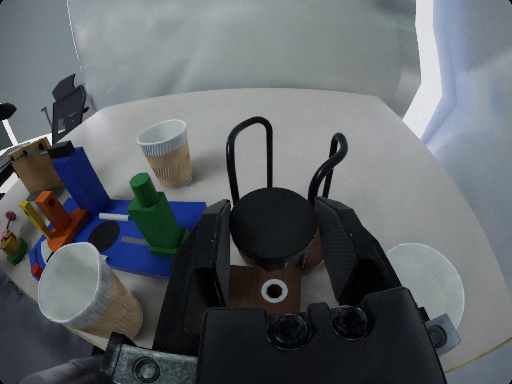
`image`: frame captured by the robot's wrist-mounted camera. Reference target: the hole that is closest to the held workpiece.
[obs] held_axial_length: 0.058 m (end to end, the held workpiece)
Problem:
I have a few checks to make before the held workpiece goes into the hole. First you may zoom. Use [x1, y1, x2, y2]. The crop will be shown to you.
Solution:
[220, 230, 320, 330]
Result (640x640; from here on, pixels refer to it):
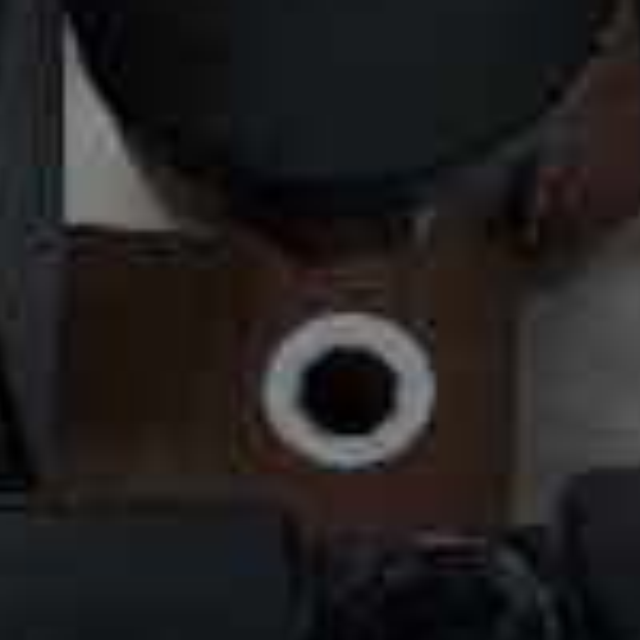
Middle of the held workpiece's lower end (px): (330, 253)
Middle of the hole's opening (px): (349, 388)
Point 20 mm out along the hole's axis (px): (351, 319)
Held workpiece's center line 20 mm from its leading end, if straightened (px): (329, 154)
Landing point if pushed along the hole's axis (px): (330, 355)

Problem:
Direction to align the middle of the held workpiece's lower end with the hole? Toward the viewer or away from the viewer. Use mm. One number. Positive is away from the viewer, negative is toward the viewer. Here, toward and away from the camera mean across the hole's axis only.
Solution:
-4

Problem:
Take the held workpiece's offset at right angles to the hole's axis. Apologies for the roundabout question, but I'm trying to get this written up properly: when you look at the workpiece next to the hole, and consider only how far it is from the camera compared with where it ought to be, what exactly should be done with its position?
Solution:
Move it closer to the camera

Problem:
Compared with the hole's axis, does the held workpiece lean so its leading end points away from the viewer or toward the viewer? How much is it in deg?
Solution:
4° away

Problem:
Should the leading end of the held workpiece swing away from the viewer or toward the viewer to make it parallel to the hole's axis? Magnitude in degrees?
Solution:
4° toward
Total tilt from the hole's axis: 5°
